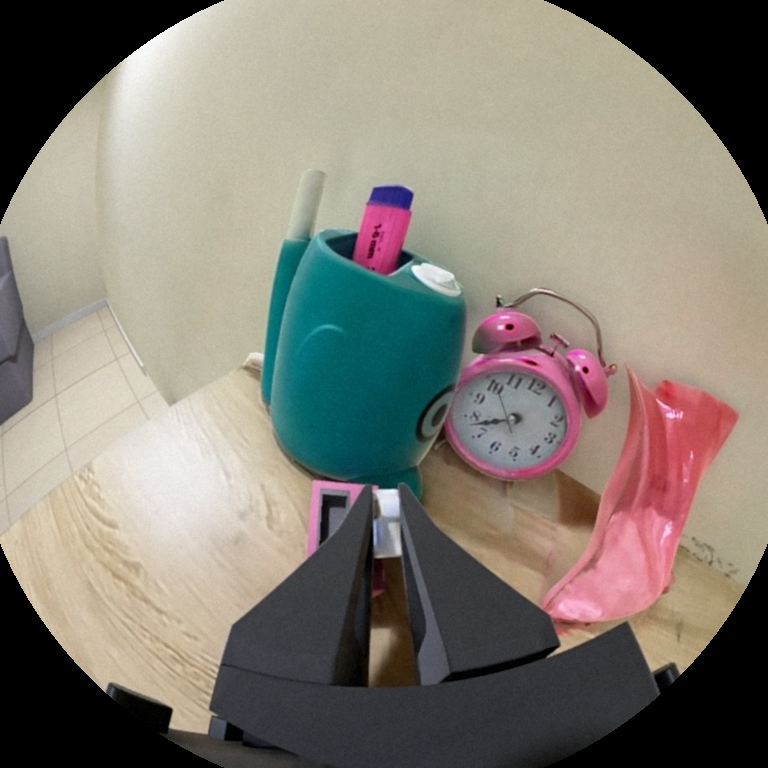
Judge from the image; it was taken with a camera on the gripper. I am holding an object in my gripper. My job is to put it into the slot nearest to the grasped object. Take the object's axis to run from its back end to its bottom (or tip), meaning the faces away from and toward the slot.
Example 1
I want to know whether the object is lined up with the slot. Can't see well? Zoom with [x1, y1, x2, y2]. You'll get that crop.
[270, 410, 490, 630]
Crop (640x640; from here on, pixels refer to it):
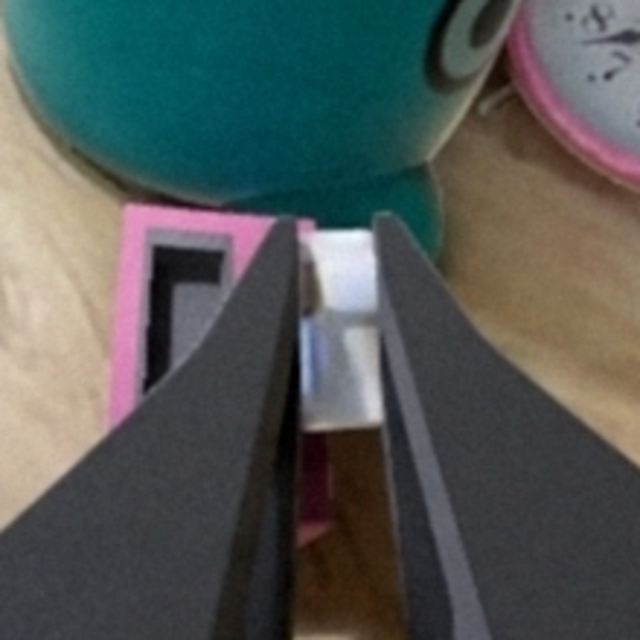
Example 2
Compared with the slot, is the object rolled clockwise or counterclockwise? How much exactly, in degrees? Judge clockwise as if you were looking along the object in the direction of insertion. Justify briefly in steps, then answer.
Across its bottom, its midline runs from (296, 337) to (370, 334)
Matched to the slot, that would run from (296, 336) to (370, 336)
So it's rolled about 2° counterclockwise
Answer: counterclockwise, 2°
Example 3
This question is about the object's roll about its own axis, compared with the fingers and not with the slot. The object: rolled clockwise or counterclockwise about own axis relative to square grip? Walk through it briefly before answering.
Across its bottom, its midline runs from (296, 337) to (370, 334)
Square in the fingers, that would run from (296, 336) to (370, 336)
So it's rolled about 2° counterclockwise
Answer: counterclockwise
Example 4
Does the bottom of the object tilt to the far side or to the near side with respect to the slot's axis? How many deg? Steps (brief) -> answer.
Bottom at (333, 336)
10 mm back along its center line: (344, 321)
If it were straight, that would be at (351, 308)
The difference has a component of 13.9 px to the near side
At about 6.96 px/mm, that's 13.9 / 6.96 = 2.0 mm
Its back end leans asin(2.0 / 10) = 12° that way, so its bottom points to the far side
Answer: far side, 12°
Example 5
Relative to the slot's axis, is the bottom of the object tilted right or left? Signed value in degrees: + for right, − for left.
1
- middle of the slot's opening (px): (186, 328)
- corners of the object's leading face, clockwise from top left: (292, 248), (362, 247), (377, 426), (301, 430)
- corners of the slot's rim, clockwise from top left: (152, 243), (226, 250), (224, 419), (142, 413)
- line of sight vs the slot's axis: 22°
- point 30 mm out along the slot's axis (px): (207, 233)
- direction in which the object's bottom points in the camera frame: [-0.14, 0.63, 0.76]
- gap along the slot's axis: 8.9 mm
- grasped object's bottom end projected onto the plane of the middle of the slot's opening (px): (319, 358)
